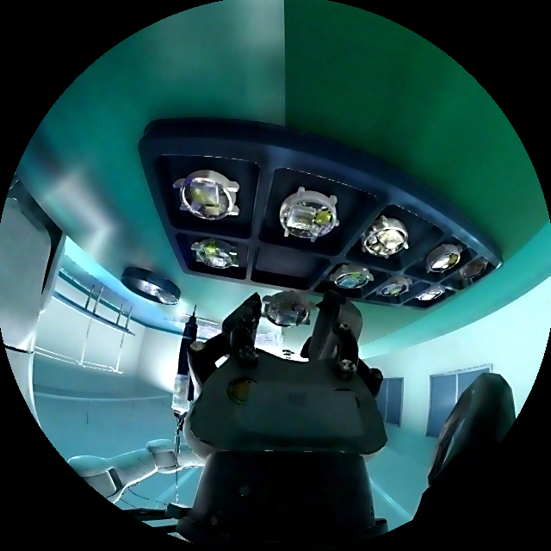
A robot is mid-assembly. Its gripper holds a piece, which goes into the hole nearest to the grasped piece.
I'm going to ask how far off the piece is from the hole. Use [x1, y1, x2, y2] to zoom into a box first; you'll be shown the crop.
[220, 200, 360, 340]
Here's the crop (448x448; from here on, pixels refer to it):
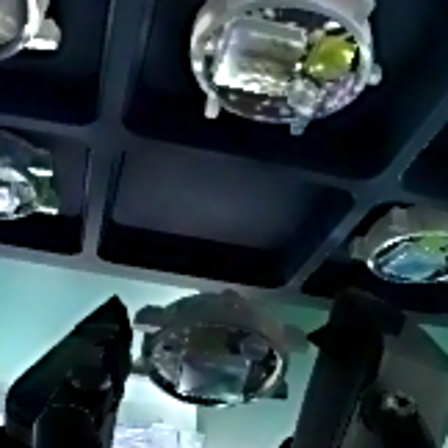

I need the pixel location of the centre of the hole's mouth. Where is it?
(214, 230)

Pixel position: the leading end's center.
(216, 338)

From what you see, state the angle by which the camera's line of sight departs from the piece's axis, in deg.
49°

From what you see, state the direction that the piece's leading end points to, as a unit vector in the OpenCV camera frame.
[0.09, -0.64, 0.76]

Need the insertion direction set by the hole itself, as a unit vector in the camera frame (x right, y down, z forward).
[0.09, -0.88, 0.47]

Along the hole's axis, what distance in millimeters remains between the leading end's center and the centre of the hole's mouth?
32 mm

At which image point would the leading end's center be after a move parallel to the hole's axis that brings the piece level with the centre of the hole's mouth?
(224, 231)

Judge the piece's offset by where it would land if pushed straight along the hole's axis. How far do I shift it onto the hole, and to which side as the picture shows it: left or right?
3 mm to the left

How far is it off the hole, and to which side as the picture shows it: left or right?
3 mm to the right

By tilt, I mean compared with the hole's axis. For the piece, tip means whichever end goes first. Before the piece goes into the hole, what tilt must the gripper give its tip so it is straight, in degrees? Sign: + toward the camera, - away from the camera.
+21°

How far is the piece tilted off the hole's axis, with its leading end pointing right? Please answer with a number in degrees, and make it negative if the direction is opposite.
0

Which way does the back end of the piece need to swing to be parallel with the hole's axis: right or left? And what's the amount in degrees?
0°

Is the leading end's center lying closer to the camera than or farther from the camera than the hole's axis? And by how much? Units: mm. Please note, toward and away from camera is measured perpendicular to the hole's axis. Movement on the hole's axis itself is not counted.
0 mm
